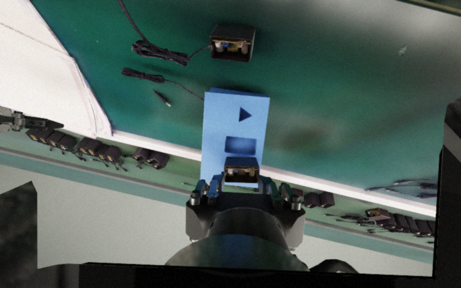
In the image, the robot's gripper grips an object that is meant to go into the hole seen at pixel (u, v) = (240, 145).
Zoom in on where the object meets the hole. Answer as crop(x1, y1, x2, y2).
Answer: crop(200, 100, 300, 200)
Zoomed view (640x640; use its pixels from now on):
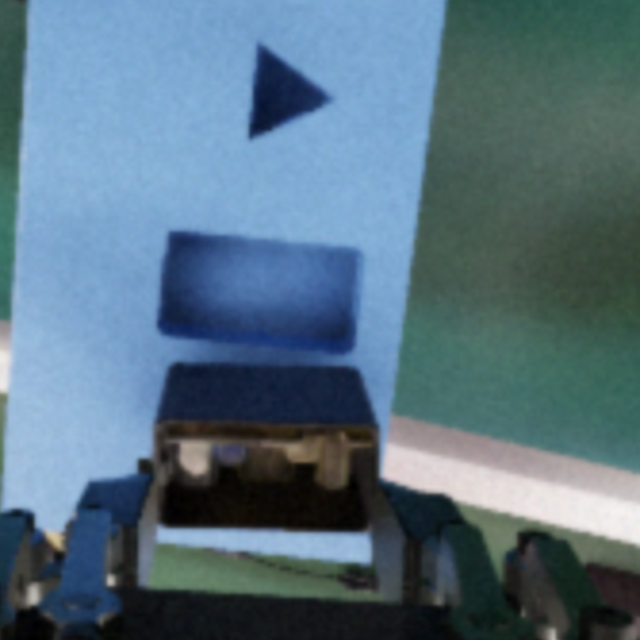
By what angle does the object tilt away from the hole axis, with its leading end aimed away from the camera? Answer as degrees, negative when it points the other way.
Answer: -2
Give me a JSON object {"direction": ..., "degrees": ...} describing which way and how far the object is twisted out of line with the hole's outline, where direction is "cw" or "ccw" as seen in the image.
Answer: {"direction": "ccw", "degrees": 5}
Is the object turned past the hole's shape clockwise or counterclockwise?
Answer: counterclockwise
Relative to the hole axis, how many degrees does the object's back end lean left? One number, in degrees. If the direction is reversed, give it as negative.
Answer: +1
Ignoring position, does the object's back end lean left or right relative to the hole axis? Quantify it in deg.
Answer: left, 1 degree
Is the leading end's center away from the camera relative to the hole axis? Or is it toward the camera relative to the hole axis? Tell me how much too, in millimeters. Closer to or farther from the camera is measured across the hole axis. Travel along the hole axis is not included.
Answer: away, 30 mm
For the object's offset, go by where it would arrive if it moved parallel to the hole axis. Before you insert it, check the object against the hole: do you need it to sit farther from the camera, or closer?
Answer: Closer
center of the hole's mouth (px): (260, 292)
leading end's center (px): (262, 411)
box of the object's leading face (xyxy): [166, 360, 362, 462]
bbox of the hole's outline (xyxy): [156, 229, 367, 355]
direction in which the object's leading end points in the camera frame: [0.05, -0.23, 0.97]
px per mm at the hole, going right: 3.9
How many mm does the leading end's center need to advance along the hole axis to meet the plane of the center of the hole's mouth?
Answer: Can't tell exactly when looking along the axis: probably 0 to 17 mm. A side view would help.
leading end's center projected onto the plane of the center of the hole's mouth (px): (262, 406)
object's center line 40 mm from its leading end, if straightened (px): (266, 471)
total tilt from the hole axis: 2 degrees
